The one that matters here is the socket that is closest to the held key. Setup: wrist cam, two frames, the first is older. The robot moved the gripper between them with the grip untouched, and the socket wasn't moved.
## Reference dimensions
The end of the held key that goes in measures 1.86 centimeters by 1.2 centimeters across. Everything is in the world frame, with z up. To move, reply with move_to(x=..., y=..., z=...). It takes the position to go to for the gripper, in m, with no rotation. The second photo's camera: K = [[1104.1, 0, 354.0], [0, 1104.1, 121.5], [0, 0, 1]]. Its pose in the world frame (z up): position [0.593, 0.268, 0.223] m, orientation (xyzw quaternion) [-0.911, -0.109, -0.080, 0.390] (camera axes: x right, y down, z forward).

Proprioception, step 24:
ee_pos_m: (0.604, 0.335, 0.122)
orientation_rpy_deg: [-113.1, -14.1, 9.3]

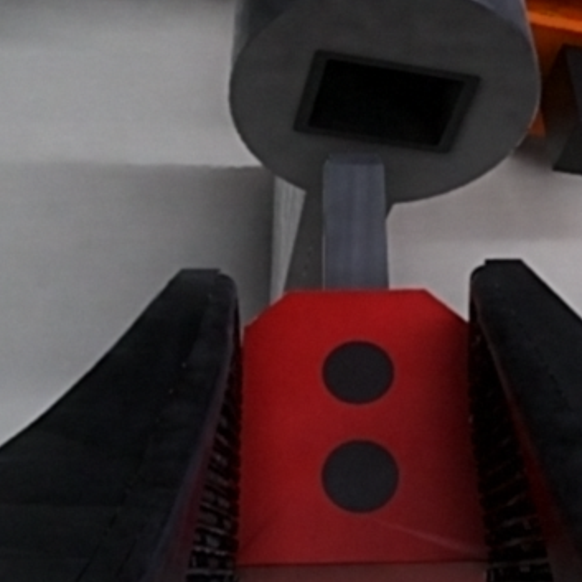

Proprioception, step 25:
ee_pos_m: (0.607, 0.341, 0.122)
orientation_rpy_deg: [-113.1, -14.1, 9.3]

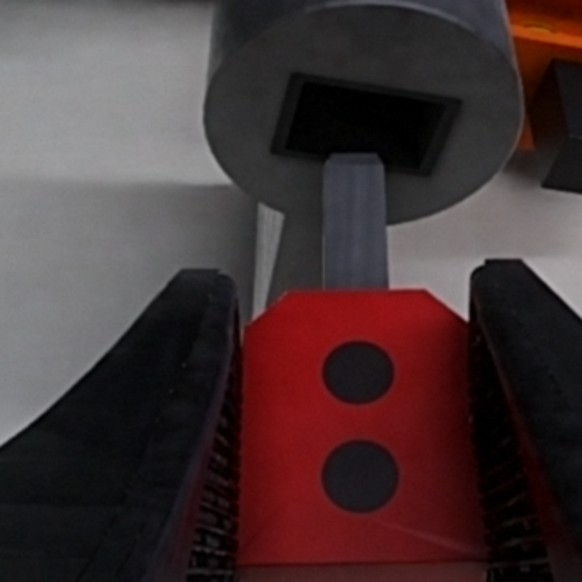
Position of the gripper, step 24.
(0.604, 0.335, 0.122)

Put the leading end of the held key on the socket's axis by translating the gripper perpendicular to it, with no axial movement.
move_to(x=0.609, y=0.341, z=0.120)

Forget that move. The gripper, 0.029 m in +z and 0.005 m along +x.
move_to(x=0.612, y=0.341, z=0.151)

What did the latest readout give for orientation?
[-113.1, -14.1, 9.3]
